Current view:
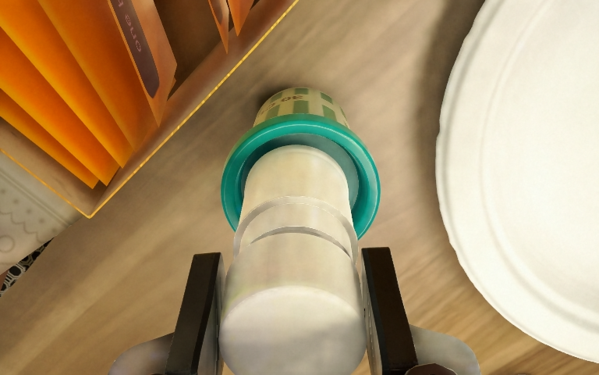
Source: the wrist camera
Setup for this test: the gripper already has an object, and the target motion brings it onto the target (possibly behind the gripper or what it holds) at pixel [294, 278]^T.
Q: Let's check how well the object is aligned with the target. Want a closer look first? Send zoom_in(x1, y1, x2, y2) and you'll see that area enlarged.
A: zoom_in(240, 125, 490, 375)
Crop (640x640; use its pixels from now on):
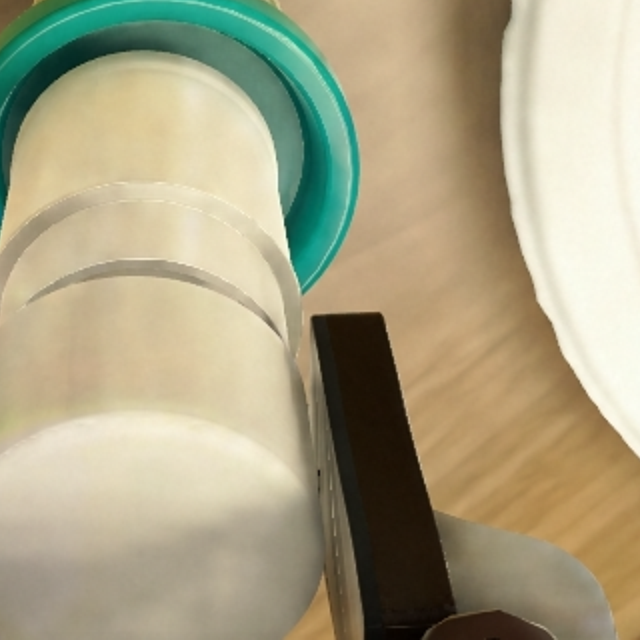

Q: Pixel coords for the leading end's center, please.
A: x=134, y=416

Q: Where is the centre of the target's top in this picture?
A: x=140, y=391

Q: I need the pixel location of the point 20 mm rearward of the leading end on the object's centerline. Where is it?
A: x=134, y=571

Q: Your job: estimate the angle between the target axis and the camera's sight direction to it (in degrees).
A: 35°

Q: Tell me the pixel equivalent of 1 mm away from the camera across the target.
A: 8.6

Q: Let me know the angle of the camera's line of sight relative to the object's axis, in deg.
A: 40°

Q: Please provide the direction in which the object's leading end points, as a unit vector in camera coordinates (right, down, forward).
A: [-0.01, -0.51, 0.86]

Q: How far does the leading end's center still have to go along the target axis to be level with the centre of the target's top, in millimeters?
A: 3.9 mm

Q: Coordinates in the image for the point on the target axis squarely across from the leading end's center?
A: x=139, y=415

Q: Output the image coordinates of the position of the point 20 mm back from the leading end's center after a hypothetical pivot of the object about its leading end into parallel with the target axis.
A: x=128, y=558

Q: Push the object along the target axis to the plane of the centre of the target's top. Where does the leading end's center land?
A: x=135, y=392

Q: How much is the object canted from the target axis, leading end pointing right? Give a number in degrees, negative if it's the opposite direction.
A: -2

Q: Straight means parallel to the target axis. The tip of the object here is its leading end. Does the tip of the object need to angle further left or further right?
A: Further right

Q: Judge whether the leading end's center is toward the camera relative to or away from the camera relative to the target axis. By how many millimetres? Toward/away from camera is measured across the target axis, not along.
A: 0.0 mm

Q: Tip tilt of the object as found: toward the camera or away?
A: As found, the tip is tilted 4° toward the camera.

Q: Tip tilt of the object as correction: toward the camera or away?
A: As correction, the tip should be tilted 4° away from the camera.

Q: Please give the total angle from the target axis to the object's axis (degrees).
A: 4°
